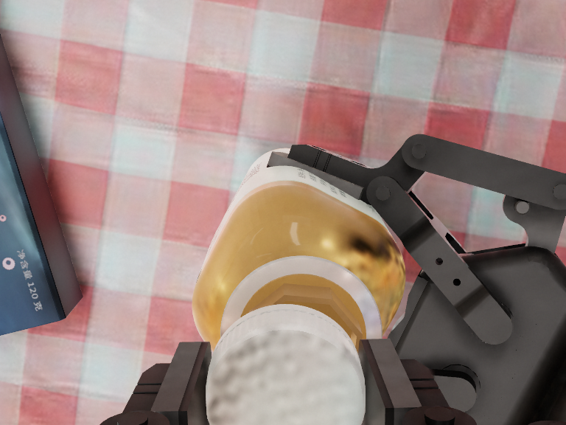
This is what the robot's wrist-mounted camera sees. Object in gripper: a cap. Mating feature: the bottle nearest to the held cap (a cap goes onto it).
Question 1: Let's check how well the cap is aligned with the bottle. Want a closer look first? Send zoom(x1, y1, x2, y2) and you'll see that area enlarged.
zoom(190, 185, 430, 425)
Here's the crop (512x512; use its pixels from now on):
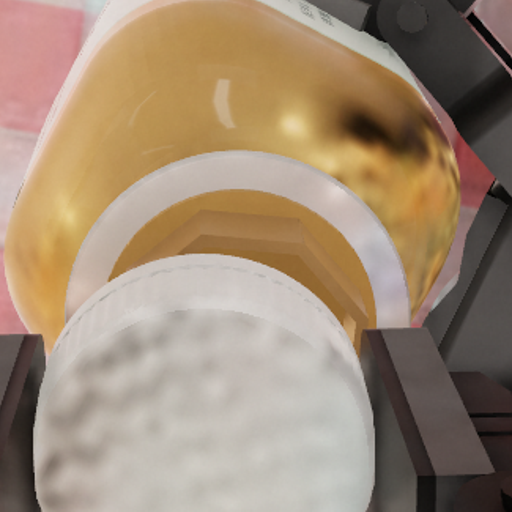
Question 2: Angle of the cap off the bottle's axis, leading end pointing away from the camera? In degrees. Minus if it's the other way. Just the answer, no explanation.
0
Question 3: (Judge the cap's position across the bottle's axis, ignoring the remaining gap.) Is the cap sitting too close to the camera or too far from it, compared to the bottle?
Too far
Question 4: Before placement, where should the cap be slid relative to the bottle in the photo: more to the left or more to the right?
It should be slid more to the right.
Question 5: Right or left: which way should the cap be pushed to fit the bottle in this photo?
It should be pushed to the right.
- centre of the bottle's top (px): (240, 356)
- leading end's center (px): (203, 408)
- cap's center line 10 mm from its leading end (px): (204, 449)
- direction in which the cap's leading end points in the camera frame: [0.00, -0.19, 0.98]
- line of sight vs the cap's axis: 25 degrees
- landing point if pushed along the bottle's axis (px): (203, 381)
